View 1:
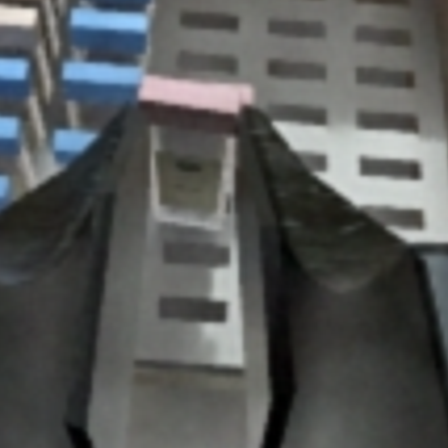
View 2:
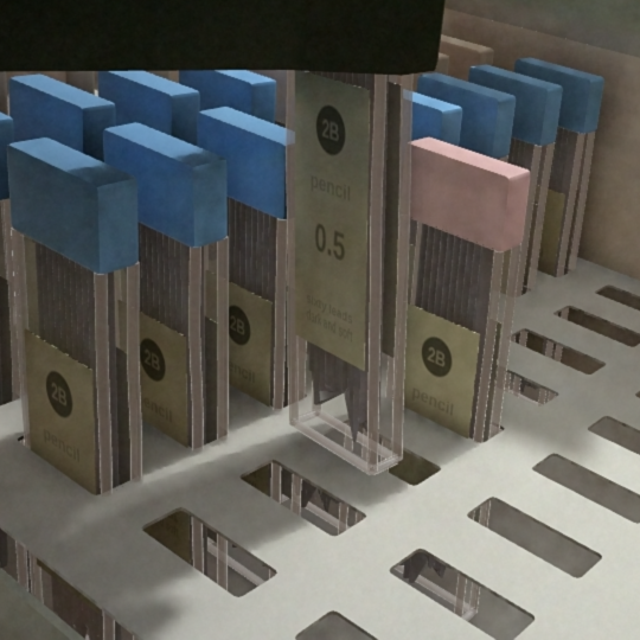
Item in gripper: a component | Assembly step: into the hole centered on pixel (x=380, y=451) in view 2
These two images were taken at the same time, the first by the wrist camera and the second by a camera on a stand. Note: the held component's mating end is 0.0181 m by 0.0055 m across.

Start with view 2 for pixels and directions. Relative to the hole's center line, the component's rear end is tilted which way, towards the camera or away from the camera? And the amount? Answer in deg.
Away, 3°
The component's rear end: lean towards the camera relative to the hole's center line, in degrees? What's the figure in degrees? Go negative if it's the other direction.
-3
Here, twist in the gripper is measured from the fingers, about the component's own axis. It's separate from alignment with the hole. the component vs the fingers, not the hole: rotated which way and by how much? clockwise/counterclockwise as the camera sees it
clockwise, 8°
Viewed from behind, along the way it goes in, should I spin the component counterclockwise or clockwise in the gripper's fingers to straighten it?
counterclockwise
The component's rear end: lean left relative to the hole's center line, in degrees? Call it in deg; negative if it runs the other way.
3
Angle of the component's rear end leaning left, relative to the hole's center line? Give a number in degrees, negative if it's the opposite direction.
3
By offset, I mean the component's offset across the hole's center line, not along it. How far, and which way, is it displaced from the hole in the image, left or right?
5 mm left
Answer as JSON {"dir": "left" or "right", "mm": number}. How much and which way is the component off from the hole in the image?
{"dir": "left", "mm": 5}
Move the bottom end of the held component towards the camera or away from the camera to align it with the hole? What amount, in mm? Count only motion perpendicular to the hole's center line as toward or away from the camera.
Away, 2 mm
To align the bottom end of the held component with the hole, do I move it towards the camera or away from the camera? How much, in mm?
Away, 2 mm
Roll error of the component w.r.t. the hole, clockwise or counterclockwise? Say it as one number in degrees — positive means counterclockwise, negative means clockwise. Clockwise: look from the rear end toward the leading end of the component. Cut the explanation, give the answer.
-6
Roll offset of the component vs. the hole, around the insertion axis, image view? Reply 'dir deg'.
cw 6
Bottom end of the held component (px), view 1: [189, 216]
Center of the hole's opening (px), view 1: [199, 202]
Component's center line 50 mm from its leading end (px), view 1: [190, 143]
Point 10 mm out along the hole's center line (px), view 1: [202, 190]
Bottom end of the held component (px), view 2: [343, 443]
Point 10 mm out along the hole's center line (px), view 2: [385, 387]
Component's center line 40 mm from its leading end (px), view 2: [347, 156]
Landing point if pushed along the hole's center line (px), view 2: [342, 457]
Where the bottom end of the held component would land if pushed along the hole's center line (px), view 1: [189, 218]
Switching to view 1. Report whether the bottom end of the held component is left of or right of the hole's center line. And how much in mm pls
Left, 2 mm
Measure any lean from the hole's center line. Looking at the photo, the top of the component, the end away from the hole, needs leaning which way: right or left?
right
